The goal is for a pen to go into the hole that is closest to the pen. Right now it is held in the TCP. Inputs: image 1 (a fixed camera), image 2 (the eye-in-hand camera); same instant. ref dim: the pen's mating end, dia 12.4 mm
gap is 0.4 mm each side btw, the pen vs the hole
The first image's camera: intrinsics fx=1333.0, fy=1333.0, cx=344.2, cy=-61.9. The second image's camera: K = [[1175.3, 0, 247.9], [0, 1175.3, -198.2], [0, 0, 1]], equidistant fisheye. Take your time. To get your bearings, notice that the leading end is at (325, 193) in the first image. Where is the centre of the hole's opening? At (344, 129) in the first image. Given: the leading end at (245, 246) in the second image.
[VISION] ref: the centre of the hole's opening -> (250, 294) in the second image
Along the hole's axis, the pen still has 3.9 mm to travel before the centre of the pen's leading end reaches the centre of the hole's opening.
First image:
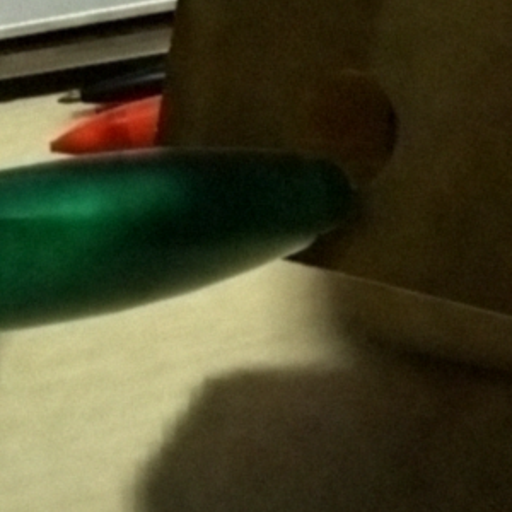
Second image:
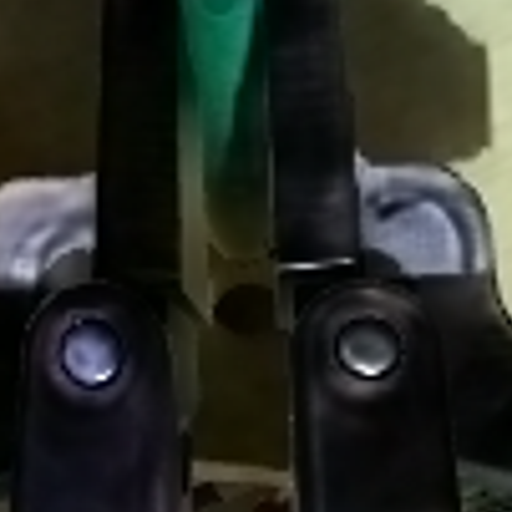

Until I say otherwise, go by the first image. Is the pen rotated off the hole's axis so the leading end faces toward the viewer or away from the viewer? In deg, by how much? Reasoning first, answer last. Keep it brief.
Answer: Leading end at (325, 193)
30 mm back along its center line: (152, 224)
If it were straight, that would be at (146, 196)
The difference has a component of 5.7 px toward the viewer
At about 8.82 px/mm, that's 5.7 / 8.82 = 0.6 mm
Its tail end leans asin(0.6 / 30) = 1° that way, so its leading end points away from the viewer
Answer: 1° away
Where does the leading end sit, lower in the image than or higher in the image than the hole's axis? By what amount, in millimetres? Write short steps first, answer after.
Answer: Leading end at (325, 193), hole at (344, 129)
Gap along the axis ≈ 3.9 mm
Pushed straight in, it lands at (344, 193)
Its miss has a component of 63.9 px toward the bottom of the picture
Scale that way ≈ 9.16 px/mm
Offset = 63.9 / 9.16 = 7.0 mm
Answer: 7.0 mm lower
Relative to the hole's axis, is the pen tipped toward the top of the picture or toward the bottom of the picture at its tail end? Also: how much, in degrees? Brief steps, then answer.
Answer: Leading end at (325, 193)
30 mm back along its center line: (152, 224)
If it were straight, that would be at (146, 196)
The difference has a component of 27.4 px toward the bottom of the picture
At about 11.53 px/mm, that's 27.4 / 11.53 = 2.4 mm
Its tail end leans asin(2.4 / 30) = 5° that way, so its leading end points toward the top of the picture
Answer: 5° down
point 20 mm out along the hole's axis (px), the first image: (238, 122)
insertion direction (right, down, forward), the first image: [0.52, 0.15, 0.84]
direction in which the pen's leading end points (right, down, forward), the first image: [0.50, 0.07, 0.86]
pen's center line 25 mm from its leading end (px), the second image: (240, 187)
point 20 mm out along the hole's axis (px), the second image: (250, 264)
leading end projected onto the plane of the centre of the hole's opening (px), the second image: (246, 252)
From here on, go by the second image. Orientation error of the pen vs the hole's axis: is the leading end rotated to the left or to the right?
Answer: right
